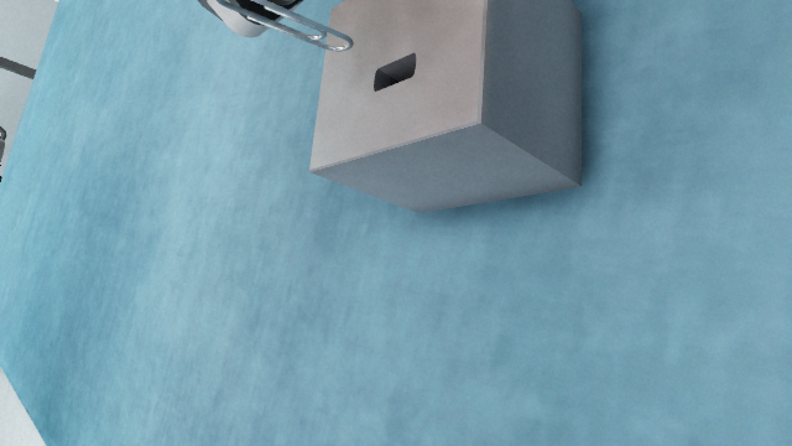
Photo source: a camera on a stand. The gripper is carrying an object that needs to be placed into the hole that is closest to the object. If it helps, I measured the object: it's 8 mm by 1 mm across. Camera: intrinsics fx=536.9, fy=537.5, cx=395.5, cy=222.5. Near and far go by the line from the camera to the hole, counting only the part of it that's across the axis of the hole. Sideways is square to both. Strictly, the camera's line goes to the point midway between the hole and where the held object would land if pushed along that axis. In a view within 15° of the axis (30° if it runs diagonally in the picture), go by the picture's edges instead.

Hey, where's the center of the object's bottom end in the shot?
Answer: (349, 48)

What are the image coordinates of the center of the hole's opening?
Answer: (394, 72)

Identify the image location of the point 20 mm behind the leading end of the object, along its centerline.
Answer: (260, 10)

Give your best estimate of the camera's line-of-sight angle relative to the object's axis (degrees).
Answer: 59°

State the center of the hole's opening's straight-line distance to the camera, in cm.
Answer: 12.3 cm

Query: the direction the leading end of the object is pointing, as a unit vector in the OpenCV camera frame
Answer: [0.75, 0.13, 0.64]

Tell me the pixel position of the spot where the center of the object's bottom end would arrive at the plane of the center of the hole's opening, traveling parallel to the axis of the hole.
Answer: (392, 74)

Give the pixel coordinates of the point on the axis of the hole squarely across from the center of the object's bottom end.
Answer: (351, 46)

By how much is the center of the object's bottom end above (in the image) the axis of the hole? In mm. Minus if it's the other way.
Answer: -0.5

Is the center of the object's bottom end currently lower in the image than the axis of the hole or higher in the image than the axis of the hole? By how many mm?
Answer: lower, 0.5 mm

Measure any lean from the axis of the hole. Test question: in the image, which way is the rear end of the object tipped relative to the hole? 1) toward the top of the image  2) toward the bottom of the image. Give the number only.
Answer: 2

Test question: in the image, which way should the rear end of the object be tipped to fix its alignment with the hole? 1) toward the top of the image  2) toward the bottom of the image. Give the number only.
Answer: 1
